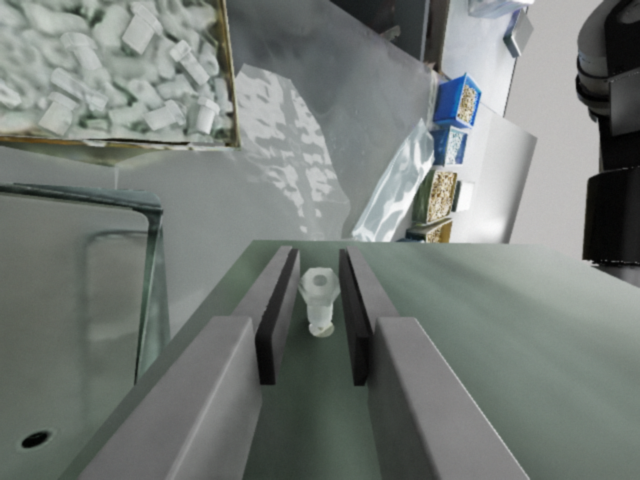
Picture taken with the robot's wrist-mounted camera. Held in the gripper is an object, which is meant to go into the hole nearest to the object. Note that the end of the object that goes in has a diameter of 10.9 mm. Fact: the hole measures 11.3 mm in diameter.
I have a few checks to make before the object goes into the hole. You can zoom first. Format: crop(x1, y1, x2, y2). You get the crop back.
crop(270, 240, 390, 360)
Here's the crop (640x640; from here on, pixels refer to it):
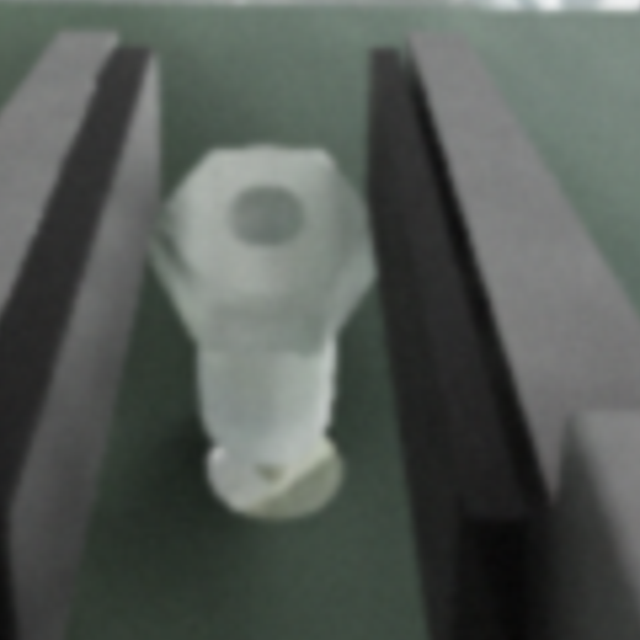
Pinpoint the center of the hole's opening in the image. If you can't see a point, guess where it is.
(275, 462)
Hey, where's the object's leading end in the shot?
(265, 409)
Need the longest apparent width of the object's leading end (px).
129
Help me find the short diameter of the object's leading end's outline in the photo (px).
117
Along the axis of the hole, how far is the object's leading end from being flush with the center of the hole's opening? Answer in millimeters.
2.1 mm
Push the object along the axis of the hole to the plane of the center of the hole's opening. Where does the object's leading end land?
(265, 428)
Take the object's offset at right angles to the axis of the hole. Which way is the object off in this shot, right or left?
It's off to the left.
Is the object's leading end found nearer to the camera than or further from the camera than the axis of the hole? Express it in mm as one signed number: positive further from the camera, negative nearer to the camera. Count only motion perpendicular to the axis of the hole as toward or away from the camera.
3.7
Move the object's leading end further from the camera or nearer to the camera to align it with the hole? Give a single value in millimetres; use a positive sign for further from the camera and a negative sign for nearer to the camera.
-3.7
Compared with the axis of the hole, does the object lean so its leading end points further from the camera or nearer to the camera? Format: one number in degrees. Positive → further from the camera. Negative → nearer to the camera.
14.2
